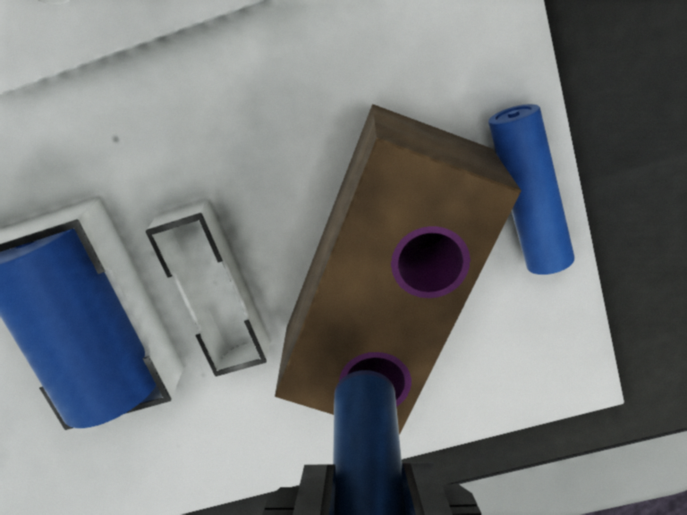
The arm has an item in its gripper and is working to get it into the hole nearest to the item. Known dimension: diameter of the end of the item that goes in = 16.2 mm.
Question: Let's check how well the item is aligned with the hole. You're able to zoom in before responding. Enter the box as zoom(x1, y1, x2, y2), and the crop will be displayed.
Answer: zoom(260, 205, 570, 515)
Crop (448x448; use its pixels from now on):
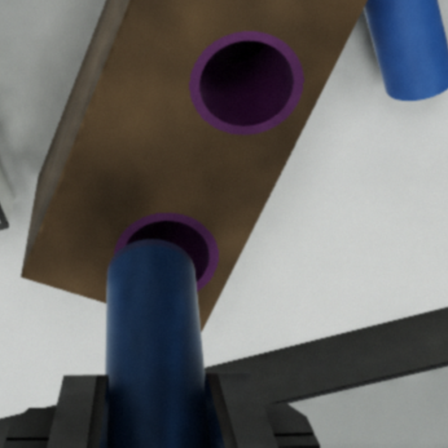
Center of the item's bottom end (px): [150, 272]
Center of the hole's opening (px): [166, 257]
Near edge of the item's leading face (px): [149, 237]
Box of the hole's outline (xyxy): [123, 221, 209, 292]
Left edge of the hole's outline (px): [122, 259]
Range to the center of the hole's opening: 19.9 cm
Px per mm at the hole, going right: 5.1
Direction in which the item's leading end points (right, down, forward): [0.00, -0.47, 0.88]
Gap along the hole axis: 11.7 mm
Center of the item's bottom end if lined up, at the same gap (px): [167, 294]
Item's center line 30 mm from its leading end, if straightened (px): [154, 385]
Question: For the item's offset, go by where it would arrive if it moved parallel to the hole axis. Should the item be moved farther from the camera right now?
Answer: Yes
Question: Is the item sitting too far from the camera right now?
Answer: No
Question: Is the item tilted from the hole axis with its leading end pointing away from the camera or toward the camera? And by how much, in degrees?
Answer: Toward, 4°
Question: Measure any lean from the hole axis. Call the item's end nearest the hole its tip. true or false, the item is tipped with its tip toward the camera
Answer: true
